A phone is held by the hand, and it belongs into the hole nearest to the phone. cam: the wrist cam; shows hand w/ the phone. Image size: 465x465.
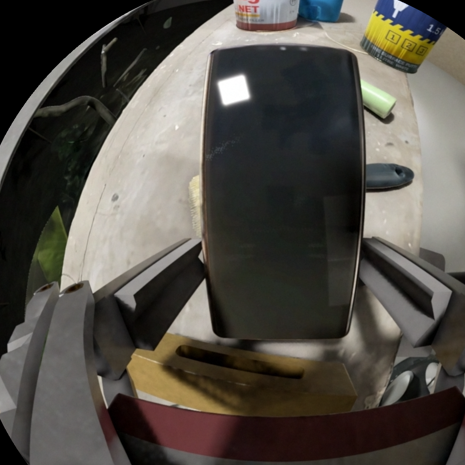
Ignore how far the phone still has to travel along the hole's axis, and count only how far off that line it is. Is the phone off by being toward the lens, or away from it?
Away from the lens, 3 mm.
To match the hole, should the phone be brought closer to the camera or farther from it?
Closer
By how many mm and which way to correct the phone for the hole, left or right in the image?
22 mm left
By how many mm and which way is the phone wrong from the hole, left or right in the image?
22 mm right
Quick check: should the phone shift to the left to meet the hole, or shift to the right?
It should shift to the left.
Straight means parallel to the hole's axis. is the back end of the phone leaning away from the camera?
no
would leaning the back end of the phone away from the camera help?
yes
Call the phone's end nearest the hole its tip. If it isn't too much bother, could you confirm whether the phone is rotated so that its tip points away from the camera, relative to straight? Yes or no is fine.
Yes
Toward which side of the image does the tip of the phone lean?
Right
